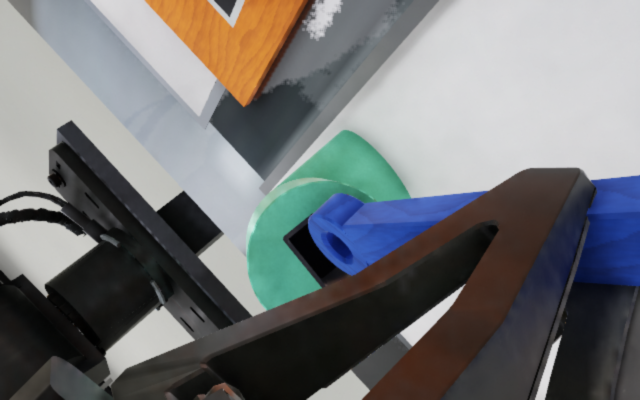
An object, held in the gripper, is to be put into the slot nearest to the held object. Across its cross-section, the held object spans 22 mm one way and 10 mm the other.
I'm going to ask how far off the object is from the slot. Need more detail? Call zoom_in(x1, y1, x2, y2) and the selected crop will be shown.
zoom_in(260, 100, 470, 310)
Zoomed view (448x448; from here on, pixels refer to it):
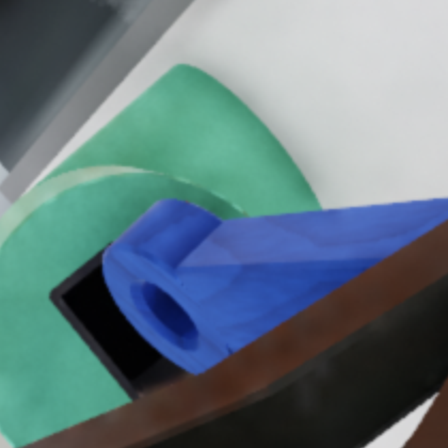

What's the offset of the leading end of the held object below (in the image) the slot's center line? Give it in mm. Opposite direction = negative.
-7.1

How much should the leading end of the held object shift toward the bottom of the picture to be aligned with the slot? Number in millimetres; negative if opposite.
7.1

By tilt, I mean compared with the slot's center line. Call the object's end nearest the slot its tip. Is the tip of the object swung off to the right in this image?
No.

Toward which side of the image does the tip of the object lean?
Left

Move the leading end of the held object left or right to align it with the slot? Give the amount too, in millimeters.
left, 0.5 mm

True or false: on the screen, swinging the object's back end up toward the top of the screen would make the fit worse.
True

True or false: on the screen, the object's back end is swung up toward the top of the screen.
True

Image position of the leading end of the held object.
[147, 290]

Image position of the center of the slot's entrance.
[139, 338]

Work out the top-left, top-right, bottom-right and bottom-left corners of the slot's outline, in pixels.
[56, 299], [118, 249], [220, 377], [159, 427]

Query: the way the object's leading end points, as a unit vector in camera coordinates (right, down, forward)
[-0.48, 0.06, 0.87]

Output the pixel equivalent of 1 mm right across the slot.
7.3

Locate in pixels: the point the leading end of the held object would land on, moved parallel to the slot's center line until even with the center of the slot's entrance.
[143, 286]

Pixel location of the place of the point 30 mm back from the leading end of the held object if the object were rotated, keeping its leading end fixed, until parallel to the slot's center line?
[187, 324]
